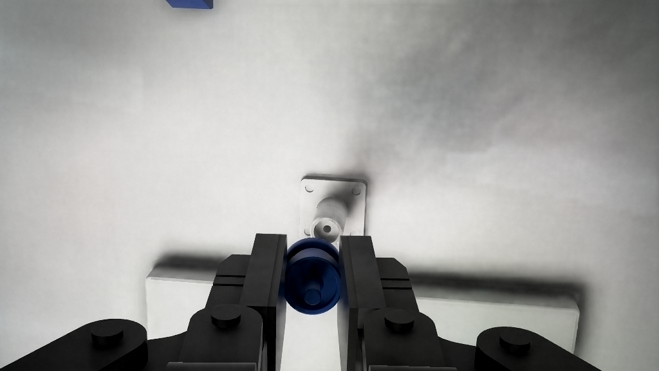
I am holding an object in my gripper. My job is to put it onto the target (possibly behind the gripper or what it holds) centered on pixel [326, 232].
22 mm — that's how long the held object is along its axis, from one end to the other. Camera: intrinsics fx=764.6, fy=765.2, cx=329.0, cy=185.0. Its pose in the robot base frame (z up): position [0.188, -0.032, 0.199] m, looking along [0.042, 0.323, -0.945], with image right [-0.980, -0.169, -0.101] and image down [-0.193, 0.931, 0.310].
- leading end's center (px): x=312, y=266
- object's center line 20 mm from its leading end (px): x=312, y=294
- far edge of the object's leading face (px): x=304, y=294
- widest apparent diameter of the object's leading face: 61 px
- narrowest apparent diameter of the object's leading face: 58 px
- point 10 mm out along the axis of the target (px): x=321, y=247
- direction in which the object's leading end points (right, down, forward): [-0.02, -0.19, 0.98]
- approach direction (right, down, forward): [0.10, -0.31, 0.95]
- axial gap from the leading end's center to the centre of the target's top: 13.8 mm
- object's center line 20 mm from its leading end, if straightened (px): x=300, y=305
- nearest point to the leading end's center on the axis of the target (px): x=319, y=254
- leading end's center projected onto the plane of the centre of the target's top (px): x=319, y=243

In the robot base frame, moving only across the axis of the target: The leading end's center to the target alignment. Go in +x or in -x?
-x

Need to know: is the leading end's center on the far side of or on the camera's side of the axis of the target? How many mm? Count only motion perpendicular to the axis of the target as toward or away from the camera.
far side, 3.5 mm

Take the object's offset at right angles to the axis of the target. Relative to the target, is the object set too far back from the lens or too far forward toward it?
Too far back from the lens, 3.5 mm.

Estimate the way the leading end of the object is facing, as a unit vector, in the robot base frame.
[0.10, 0.15, -0.98]

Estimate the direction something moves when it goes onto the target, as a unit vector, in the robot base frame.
[0.00, 0.00, -1.00]

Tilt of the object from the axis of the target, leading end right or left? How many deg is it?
left, 4.9°

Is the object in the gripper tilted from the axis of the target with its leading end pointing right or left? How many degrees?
left, 4.9°

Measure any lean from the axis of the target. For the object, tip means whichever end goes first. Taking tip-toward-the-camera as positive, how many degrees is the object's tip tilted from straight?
-8.9 degrees

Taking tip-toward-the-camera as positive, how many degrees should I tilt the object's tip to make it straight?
8.9 degrees
